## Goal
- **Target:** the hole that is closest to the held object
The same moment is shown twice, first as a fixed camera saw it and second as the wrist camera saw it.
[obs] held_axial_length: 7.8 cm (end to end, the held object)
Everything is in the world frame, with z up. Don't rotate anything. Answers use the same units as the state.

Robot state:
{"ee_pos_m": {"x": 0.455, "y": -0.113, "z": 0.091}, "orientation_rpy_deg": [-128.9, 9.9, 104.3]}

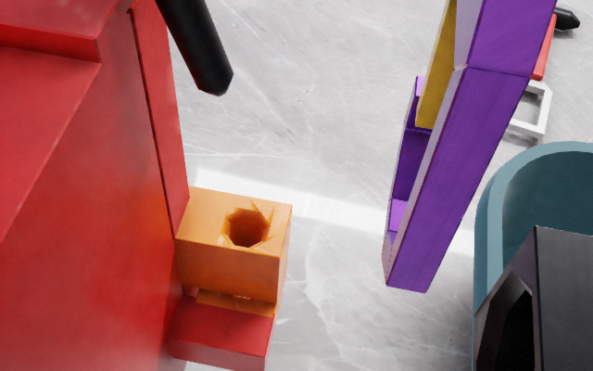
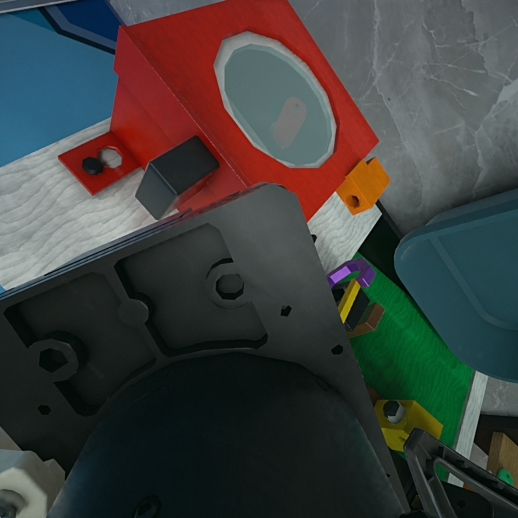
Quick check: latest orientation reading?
[-128.9, 9.9, 104.3]
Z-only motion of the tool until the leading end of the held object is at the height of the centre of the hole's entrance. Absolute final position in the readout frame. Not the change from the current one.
{"x": 0.455, "y": -0.113, "z": 0.044}
